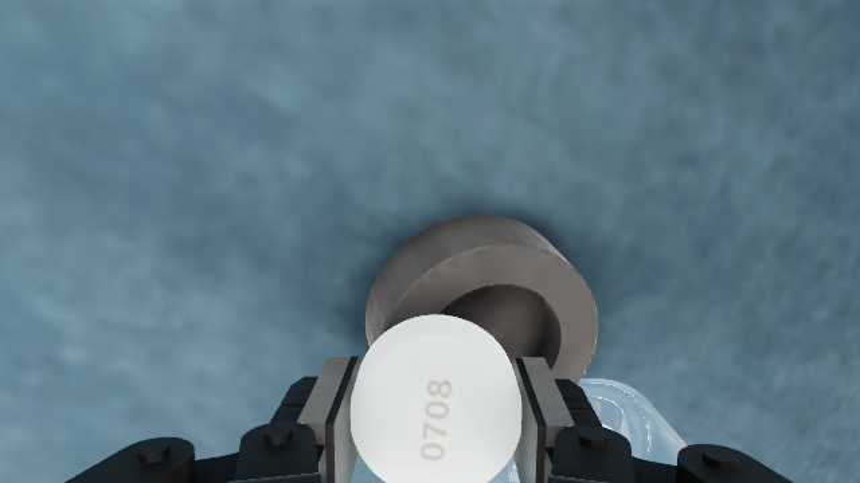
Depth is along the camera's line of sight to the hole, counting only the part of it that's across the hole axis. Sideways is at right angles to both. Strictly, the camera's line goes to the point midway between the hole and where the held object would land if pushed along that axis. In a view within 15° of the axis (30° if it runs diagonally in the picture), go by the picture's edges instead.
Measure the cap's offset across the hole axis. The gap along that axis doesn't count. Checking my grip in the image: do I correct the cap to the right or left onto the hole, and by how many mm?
Right, 15.9 mm
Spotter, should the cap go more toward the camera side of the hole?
No
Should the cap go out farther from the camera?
Yes
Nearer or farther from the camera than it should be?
nearer
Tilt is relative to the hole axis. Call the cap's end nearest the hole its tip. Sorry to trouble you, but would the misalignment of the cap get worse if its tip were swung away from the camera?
Yes
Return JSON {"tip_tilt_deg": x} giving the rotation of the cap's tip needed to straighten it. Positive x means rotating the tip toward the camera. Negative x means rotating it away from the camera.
{"tip_tilt_deg": 17}
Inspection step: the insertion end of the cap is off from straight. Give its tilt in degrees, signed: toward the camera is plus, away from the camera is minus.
-17°
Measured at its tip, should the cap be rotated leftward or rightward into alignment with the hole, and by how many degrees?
Leftward, 8°
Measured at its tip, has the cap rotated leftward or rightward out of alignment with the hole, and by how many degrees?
Rightward, 8°
